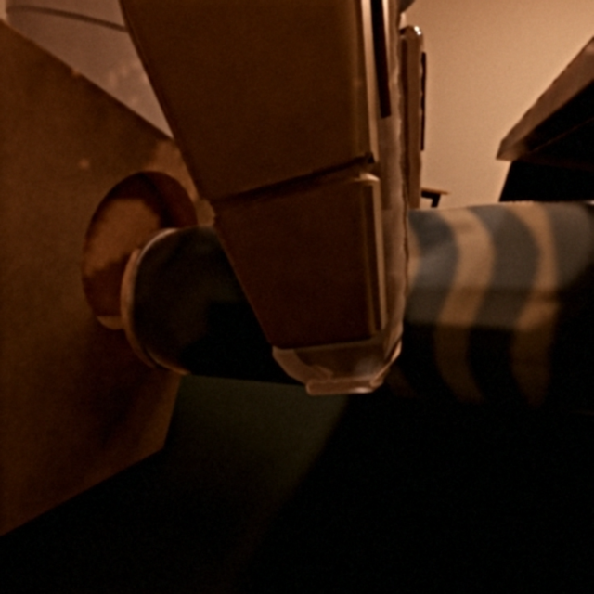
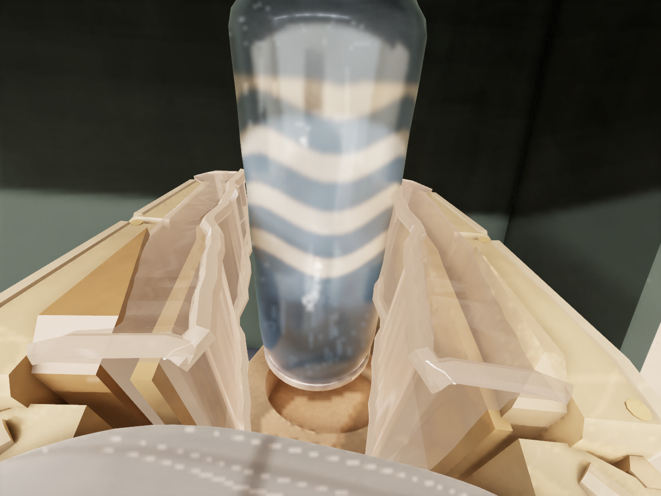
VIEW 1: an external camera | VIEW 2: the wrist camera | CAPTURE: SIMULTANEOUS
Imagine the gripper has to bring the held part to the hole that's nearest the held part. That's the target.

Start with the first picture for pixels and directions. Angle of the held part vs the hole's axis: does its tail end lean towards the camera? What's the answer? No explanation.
yes
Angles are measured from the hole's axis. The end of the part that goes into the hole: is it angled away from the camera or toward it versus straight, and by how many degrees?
Away from the camera, 5°
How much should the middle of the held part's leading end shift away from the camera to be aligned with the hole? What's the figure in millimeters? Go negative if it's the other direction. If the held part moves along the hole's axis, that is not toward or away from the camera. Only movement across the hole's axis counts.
-11.4
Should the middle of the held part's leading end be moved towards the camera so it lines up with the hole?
yes
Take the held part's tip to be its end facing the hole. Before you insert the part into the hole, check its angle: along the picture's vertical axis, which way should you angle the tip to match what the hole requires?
Up
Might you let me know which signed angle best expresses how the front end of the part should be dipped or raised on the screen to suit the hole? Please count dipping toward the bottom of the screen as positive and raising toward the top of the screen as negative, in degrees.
-14°
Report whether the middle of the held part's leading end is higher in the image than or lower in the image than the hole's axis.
lower
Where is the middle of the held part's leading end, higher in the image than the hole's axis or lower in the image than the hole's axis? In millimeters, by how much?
lower, 12.9 mm
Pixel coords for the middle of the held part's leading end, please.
x=174, y=300
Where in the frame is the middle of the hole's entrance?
x=150, y=254
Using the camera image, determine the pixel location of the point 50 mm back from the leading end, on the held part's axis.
x=303, y=302
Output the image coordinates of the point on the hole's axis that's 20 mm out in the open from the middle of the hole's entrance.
x=199, y=268
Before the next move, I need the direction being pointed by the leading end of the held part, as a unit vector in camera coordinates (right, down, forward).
[-0.93, -0.01, 0.36]
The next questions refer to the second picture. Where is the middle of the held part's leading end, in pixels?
x=317, y=343
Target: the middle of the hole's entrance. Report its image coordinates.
x=329, y=378
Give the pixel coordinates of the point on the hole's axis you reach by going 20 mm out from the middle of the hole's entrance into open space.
x=331, y=339
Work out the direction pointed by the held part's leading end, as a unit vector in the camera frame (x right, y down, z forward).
[-0.04, 0.86, 0.51]
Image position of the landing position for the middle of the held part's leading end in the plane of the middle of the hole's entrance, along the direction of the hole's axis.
x=317, y=355
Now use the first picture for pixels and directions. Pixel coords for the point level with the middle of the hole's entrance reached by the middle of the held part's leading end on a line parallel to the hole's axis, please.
x=159, y=295
